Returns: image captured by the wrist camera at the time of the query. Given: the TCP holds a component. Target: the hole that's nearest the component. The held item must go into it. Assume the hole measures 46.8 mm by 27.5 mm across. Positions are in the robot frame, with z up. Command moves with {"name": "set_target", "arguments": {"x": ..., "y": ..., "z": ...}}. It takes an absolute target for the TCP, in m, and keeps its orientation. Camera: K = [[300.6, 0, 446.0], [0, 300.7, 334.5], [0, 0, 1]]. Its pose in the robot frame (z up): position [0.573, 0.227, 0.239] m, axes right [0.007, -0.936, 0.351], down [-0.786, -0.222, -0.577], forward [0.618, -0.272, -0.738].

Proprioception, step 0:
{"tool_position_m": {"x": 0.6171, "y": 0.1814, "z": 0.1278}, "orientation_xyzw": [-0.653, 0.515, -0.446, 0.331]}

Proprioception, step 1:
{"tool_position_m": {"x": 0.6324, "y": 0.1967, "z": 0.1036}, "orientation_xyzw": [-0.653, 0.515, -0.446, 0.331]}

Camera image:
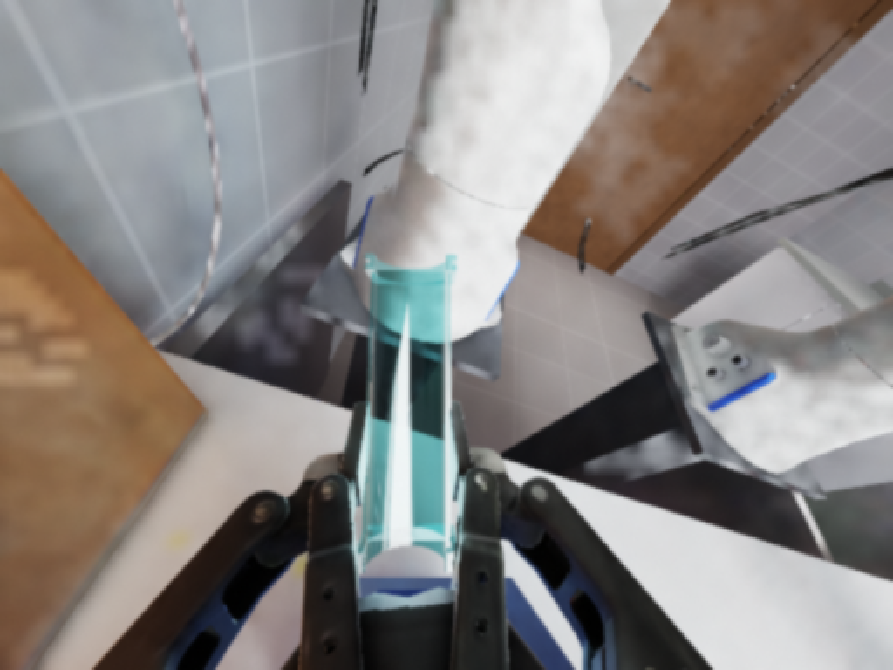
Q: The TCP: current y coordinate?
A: 0.1967 m
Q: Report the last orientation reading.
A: [-0.653, 0.515, -0.446, 0.331]
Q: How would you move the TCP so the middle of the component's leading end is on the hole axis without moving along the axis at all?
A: {"name": "set_target", "arguments": {"x": 0.6284, "y": 0.1831, "z": 0.1097}}
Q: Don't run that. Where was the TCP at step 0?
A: {"x": 0.6171, "y": 0.1814, "z": 0.1278}
